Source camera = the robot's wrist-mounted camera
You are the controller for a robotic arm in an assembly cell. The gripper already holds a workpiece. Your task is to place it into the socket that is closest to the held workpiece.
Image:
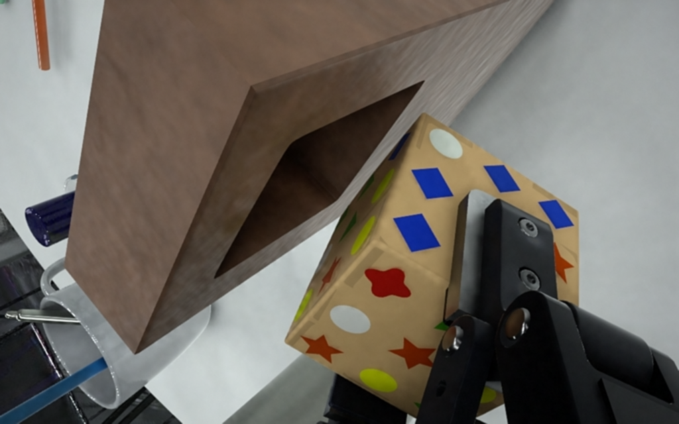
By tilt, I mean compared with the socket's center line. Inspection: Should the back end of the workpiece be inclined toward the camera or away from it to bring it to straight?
The back end should be inclined 16° toward the camera.
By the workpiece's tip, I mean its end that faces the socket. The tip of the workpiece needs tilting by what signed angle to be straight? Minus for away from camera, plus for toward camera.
-16°
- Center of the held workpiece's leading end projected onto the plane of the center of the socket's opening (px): (312, 185)
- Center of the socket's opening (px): (319, 179)
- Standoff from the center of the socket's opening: 15 mm
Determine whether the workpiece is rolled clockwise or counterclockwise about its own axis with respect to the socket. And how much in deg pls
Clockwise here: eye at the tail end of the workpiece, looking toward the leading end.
Counterclockwise, 1°
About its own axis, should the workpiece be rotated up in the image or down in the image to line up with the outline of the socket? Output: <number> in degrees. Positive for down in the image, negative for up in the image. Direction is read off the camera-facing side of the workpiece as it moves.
-1
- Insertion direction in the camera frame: [-0.67, -0.72, 0.17]
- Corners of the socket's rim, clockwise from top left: (287, 143), (429, 76), (337, 200), (210, 282)
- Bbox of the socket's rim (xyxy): [210, 76, 429, 282]
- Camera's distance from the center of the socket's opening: 15.5 cm
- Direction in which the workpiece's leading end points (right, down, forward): [-0.85, -0.52, -0.11]
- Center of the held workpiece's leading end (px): (350, 225)
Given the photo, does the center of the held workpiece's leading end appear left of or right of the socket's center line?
Left
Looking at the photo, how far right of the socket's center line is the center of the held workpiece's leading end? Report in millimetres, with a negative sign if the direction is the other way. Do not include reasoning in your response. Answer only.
-2
